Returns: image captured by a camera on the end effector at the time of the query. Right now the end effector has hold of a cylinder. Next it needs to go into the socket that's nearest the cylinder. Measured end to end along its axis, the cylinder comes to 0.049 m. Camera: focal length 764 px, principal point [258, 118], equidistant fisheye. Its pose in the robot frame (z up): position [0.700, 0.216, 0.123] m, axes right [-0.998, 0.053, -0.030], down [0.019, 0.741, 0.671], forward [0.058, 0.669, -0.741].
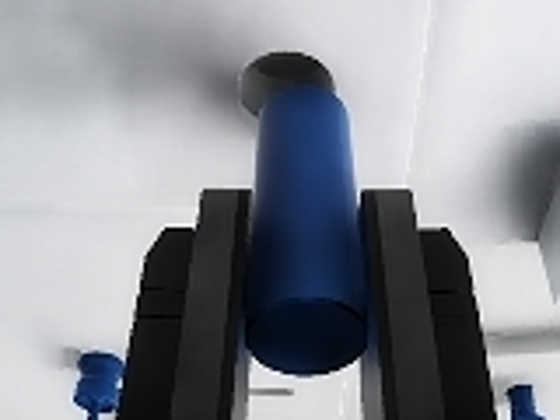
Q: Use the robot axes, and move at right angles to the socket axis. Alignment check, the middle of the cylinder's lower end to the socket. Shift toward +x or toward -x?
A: +x
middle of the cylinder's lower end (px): [303, 122]
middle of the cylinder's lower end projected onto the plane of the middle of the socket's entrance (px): [303, 110]
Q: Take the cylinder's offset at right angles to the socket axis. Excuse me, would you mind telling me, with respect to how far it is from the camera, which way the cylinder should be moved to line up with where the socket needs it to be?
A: Nearer the camera
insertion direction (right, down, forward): [0.03, -0.67, 0.74]
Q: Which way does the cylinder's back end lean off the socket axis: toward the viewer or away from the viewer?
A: toward
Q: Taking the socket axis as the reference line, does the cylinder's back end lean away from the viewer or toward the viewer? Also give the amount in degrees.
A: toward, 8°
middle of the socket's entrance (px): [286, 90]
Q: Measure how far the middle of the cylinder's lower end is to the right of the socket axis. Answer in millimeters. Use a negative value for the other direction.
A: 3.0
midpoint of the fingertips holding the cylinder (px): [305, 268]
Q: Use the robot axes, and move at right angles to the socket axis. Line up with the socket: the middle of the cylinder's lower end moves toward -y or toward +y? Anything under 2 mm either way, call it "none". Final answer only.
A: -y
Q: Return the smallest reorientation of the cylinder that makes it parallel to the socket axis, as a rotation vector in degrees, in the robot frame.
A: [-8, 0, 0]
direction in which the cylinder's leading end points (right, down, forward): [0.04, -0.56, 0.83]
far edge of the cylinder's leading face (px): [303, 158]
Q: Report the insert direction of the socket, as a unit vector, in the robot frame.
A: [0.00, 0.00, -1.00]
